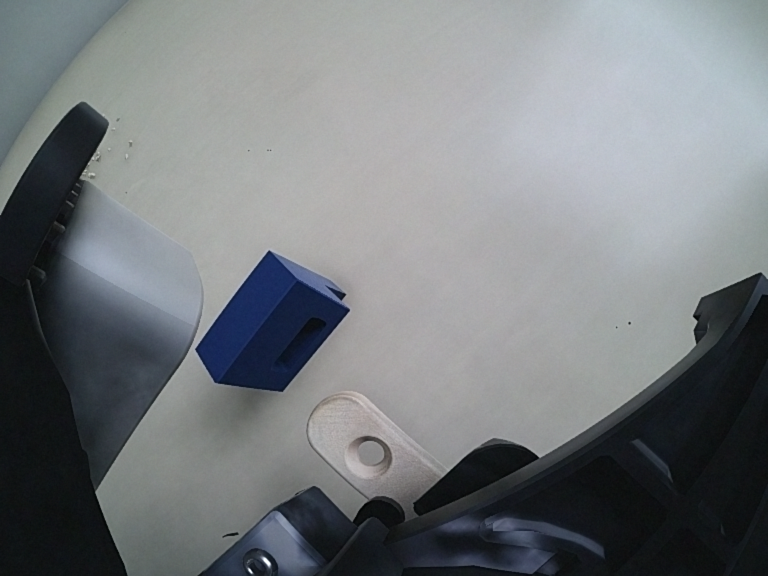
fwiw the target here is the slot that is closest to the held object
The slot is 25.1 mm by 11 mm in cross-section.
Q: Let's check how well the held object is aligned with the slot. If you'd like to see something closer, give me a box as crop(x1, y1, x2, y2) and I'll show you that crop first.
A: crop(160, 240, 440, 520)
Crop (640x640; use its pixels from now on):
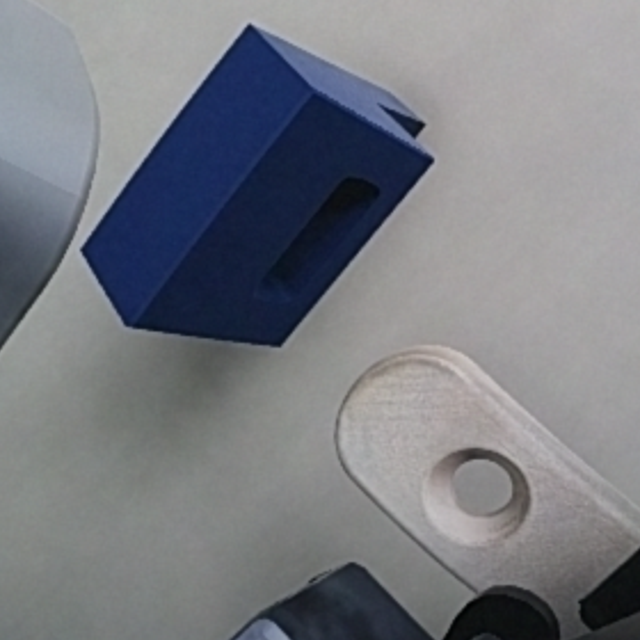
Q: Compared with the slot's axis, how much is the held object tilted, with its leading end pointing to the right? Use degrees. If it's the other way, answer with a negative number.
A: -3
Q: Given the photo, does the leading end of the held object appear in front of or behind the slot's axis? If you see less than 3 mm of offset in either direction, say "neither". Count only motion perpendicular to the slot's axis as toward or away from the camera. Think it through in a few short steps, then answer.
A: Leading end at (363,373), slot at (316,242)
Gap along the axis ≈ 20.9 mm
Pushed straight in, it lands at (281,276)
Its miss has a component of 2.5 px away from the viewer
Scale that way ≈ 3.34 px/mm
Offset = 2.5 / 3.34 = 0.7 mm
Final answer: neither
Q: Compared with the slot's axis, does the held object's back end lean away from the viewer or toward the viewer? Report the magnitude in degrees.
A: Away, 18 degrees
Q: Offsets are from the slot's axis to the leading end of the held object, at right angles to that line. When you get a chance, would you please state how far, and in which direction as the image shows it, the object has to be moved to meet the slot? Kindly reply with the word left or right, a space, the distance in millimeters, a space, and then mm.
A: right 7.5 mm
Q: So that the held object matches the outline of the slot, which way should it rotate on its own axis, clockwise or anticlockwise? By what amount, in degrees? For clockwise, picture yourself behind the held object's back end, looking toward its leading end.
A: Anticlockwise, 1 degree
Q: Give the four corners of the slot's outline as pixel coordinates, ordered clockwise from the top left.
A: (348,172), (384,189), (289,305), (247,297)
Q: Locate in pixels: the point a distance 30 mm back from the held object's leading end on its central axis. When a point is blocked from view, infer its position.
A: (516,517)
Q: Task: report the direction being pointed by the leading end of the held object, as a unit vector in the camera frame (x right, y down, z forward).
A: [-0.72, -0.67, 0.17]
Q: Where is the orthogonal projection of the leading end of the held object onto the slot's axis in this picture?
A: (401,337)
